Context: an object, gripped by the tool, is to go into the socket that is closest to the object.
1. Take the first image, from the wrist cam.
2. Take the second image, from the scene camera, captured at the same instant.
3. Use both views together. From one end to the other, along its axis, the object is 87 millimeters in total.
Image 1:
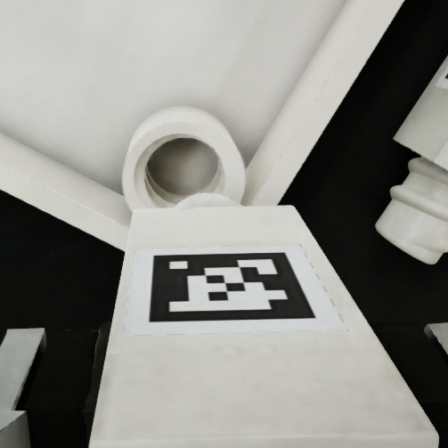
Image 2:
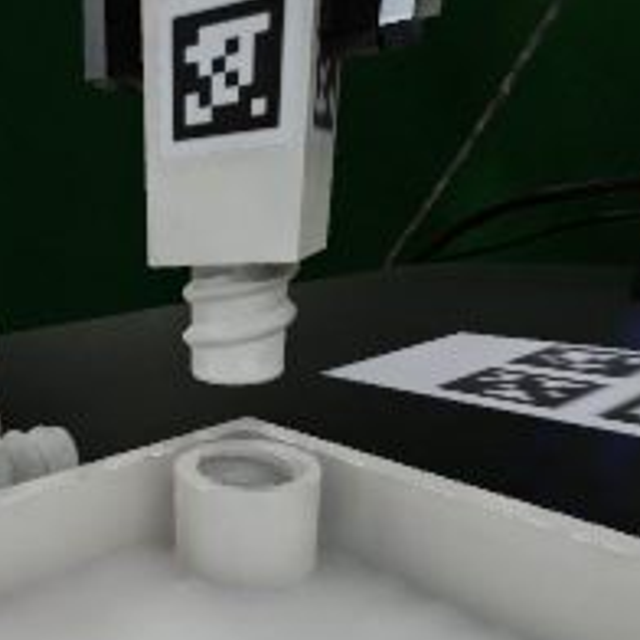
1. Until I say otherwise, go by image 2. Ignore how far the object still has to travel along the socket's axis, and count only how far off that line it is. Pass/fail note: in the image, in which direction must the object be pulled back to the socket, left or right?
Right

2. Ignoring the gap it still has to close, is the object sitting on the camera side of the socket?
No
